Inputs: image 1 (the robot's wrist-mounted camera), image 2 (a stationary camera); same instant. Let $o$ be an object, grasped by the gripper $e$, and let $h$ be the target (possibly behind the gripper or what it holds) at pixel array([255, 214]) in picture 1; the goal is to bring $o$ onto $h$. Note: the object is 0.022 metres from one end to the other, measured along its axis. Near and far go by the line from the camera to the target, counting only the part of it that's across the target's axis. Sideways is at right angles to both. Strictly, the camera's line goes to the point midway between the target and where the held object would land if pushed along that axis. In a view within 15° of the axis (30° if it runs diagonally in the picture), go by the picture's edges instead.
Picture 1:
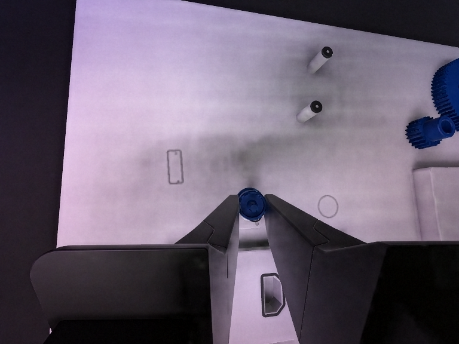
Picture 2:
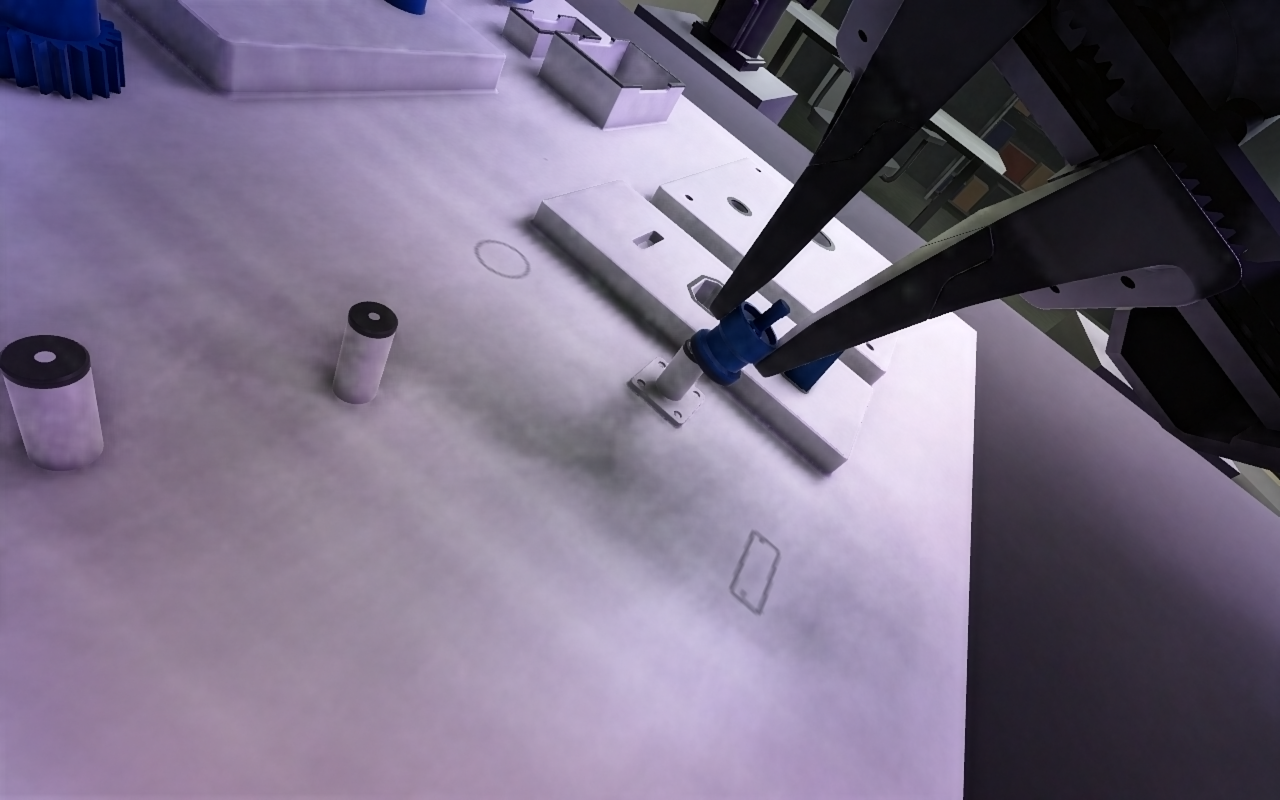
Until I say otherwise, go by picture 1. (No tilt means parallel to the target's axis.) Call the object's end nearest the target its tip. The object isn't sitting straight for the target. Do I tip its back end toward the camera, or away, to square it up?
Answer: Away
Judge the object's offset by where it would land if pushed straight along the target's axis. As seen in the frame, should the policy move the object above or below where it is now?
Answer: Below
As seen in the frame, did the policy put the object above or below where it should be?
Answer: Above
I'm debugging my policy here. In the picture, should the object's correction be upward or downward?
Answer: Downward
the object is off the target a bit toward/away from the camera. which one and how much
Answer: toward, 4.6 mm
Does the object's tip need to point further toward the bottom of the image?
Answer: Yes
